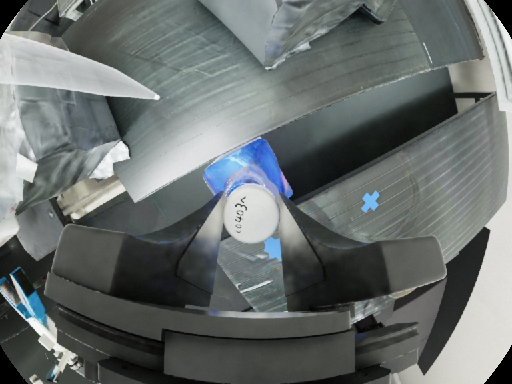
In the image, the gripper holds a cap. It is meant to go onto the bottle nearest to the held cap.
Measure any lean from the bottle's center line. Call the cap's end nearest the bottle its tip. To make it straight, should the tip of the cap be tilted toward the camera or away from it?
The tip should be tilted 13° toward the camera.
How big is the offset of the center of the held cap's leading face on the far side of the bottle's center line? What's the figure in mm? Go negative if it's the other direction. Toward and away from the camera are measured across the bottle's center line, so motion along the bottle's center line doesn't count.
3.4
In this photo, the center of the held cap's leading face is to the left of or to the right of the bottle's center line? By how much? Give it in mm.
6.0 mm right
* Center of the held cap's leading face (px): (251, 209)
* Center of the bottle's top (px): (244, 202)
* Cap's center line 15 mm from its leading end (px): (251, 213)
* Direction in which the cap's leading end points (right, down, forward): [-0.02, -0.09, 1.00]
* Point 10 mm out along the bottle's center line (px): (243, 207)
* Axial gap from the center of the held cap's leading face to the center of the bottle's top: 5.6 mm
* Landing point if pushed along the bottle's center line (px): (251, 206)
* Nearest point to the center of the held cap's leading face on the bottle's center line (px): (243, 205)
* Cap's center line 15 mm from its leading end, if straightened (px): (251, 217)
